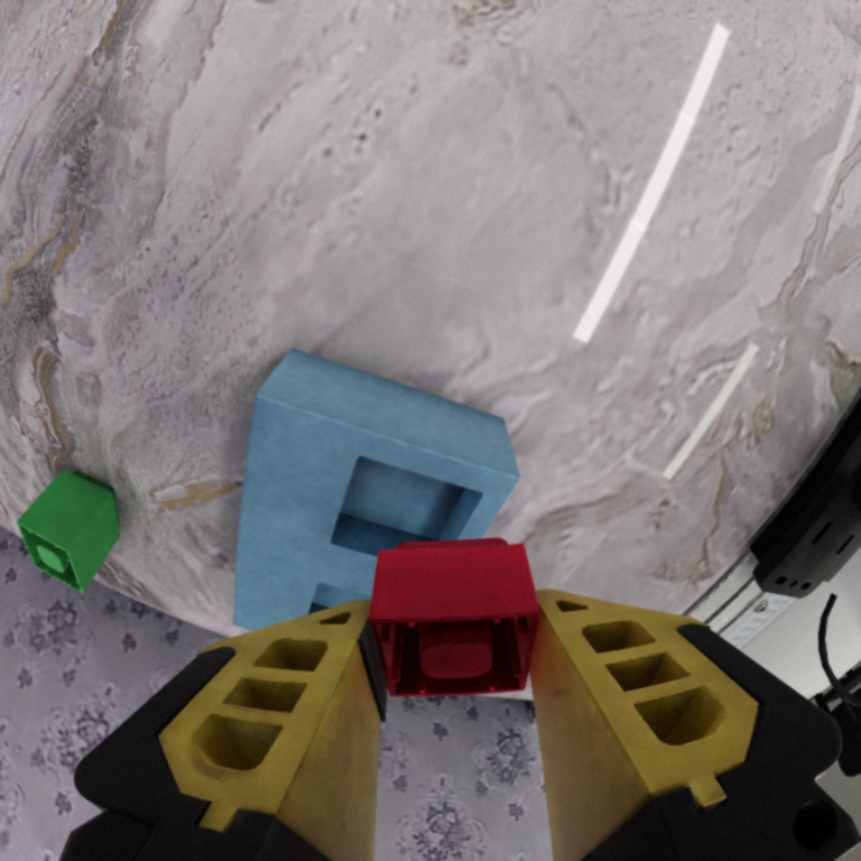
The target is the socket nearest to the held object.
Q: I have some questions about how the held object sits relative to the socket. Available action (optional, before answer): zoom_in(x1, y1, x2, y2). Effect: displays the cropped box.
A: zoom_in(310, 330, 800, 820)
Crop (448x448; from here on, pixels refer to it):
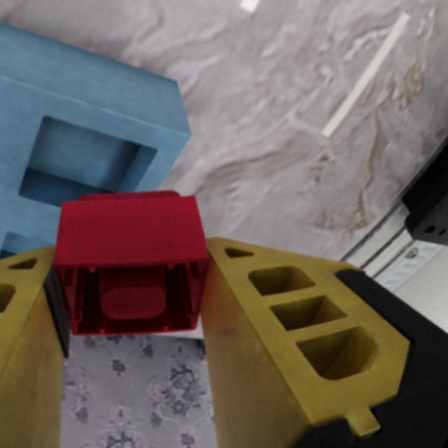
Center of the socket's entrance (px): (83, 174)
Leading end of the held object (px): (130, 227)
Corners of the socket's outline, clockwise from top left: (43, 114), (158, 149), (115, 221), (17, 195)
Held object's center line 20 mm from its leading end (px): (132, 288)
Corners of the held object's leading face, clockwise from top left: (75, 193), (181, 188), (176, 255), (85, 259)
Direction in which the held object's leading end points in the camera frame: [0.01, -0.46, 0.89]
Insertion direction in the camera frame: [0.01, -0.52, 0.86]
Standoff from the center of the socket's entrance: 22.3 mm
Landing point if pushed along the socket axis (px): (127, 172)
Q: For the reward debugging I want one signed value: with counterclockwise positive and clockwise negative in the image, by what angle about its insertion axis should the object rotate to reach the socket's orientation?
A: -24°
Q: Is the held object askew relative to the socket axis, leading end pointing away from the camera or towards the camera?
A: Away
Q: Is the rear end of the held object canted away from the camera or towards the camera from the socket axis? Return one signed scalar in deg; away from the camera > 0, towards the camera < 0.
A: -4
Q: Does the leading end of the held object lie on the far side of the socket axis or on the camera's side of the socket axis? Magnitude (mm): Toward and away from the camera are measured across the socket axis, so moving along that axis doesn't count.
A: Camera's side, 1.5 mm
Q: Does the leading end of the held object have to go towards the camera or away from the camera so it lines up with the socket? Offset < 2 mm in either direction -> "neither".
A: neither
